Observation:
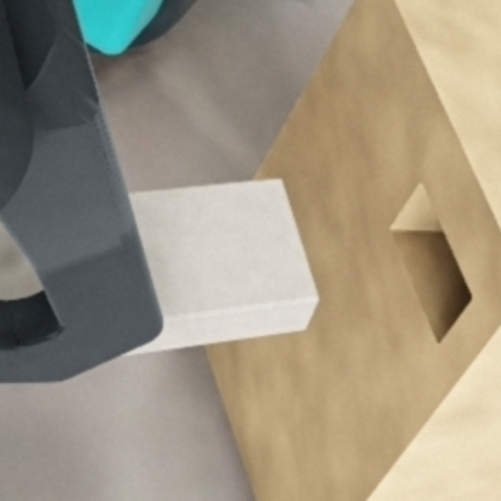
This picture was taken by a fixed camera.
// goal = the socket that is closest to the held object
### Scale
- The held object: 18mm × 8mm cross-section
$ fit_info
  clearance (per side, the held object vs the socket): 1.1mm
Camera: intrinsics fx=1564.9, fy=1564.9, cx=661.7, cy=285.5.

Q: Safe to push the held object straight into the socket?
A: Not yet. Tilt the held object's rear end 8.2° toward the top of the picture and 10.6° to the near side, pivoting on its leading end. Roll it 7.3° counterclockwise, as seen from its rear end. Then push it straight in.
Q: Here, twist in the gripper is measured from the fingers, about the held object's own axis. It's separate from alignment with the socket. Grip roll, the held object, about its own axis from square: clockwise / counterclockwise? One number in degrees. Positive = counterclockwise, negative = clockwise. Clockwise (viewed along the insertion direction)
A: -1.2
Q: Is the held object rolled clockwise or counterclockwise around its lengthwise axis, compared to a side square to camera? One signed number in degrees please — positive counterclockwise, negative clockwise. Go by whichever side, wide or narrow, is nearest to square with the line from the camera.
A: +29.5
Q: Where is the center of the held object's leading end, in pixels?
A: [294, 253]
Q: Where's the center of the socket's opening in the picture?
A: [429, 262]
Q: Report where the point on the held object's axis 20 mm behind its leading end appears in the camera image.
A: [131, 272]
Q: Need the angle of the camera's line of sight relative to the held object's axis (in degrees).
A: 72.4
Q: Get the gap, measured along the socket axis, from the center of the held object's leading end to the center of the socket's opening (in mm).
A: 19.7
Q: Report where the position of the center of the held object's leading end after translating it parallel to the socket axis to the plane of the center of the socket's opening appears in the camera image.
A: [427, 257]
